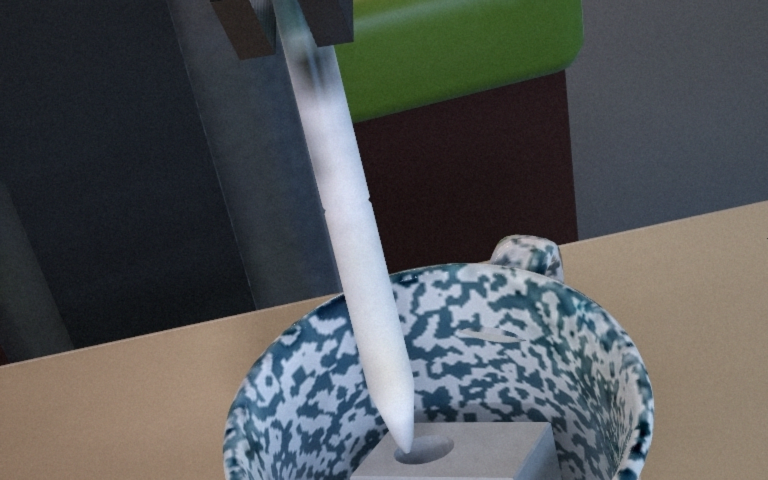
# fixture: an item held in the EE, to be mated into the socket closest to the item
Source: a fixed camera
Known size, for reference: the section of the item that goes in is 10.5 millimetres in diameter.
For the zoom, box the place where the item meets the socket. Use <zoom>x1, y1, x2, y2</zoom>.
<zoom>270, 260, 490, 480</zoom>
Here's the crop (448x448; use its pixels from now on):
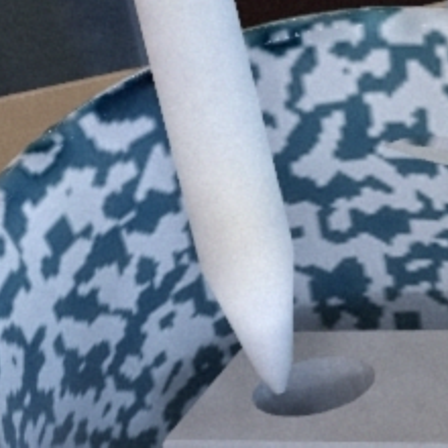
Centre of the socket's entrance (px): x=313, y=386
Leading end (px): x=279, y=391
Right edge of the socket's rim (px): x=375, y=372
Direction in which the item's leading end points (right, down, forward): [0.23, 0.95, 0.21]
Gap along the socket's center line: 1 mm
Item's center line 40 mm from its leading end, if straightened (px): x=204, y=62
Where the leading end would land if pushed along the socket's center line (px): x=281, y=400
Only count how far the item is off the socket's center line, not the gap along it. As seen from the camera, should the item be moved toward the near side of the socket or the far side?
far
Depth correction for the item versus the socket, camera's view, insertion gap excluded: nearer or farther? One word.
farther
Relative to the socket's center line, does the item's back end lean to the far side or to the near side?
Far side
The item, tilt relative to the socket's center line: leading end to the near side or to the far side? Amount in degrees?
Near side, 4.2 degrees
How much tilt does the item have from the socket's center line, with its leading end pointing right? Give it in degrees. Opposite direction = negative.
+0.9
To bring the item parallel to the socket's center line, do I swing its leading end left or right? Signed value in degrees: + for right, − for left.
-0.9
